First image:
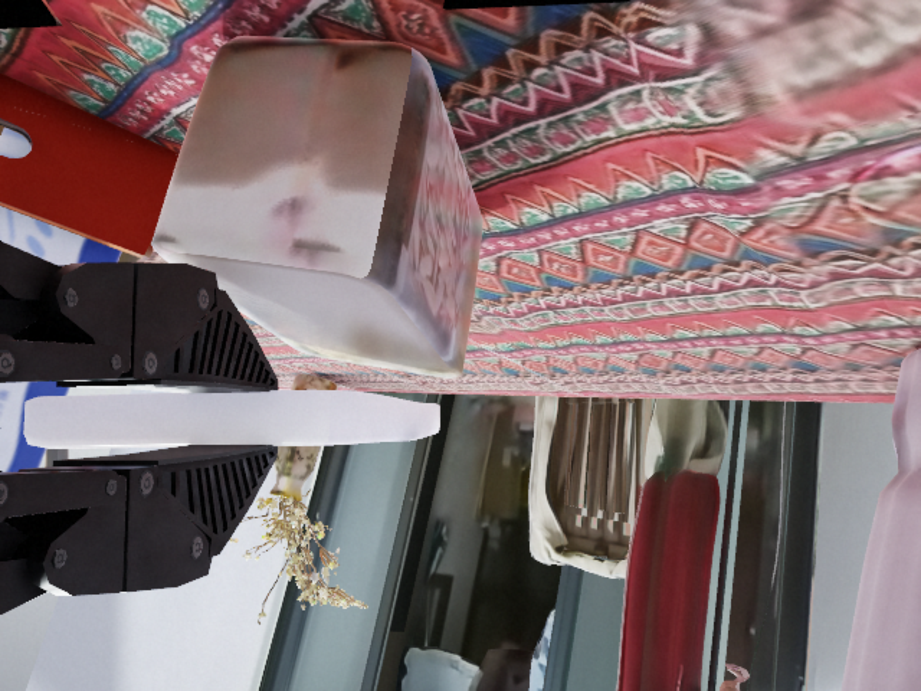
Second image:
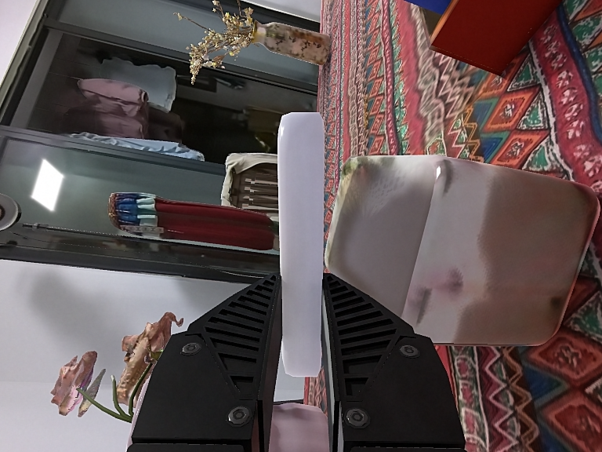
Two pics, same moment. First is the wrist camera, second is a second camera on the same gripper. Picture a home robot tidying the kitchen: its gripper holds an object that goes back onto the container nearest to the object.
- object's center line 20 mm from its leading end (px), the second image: [284, 203]
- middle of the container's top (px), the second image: [363, 228]
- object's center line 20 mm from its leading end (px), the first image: [265, 443]
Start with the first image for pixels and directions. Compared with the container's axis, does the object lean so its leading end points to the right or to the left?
left
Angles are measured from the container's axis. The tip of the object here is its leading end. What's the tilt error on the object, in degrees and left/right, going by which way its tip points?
15° left
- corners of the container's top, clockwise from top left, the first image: [137, 242], [380, 272], [464, 381], [303, 356]
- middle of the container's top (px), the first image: [331, 325]
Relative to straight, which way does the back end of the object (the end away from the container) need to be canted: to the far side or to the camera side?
Camera side
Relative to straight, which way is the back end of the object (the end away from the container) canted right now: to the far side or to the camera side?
Far side
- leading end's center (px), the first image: [266, 397]
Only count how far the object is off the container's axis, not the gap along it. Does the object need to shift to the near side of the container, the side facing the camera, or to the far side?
far
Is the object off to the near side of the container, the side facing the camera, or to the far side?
near
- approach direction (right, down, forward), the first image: [0.21, -0.94, 0.26]
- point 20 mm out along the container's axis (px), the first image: [320, 365]
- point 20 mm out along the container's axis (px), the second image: [337, 224]
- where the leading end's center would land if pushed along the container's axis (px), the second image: [377, 213]
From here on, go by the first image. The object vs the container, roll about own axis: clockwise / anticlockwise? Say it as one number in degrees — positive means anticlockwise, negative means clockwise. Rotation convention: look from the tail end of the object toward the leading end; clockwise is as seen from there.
-4
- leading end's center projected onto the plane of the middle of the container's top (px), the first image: [292, 310]
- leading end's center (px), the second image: [316, 203]
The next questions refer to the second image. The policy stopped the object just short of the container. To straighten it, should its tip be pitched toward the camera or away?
Its tip should be pitched away from the camera.
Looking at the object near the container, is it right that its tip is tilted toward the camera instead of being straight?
Yes
